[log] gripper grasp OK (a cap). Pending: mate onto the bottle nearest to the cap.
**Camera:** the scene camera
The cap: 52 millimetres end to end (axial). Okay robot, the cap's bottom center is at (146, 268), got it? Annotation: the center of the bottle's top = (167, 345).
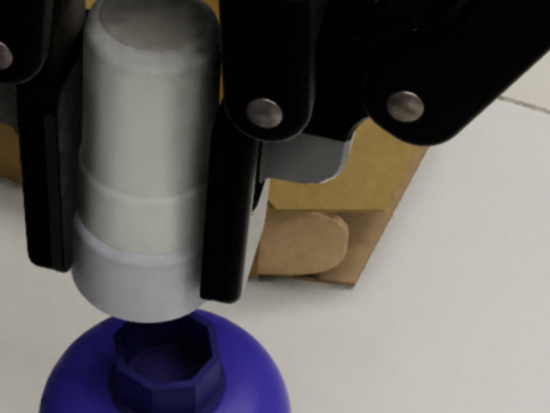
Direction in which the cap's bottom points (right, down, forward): [-0.14, 0.65, 0.75]
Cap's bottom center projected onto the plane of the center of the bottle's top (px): (148, 339)
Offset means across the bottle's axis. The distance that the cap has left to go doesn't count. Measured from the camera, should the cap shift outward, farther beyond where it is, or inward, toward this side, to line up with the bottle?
Inward
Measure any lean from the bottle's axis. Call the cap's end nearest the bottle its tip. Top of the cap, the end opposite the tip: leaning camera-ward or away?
Away
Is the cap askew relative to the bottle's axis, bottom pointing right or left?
Left
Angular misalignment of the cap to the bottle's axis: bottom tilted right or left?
Left
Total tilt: 5 deg
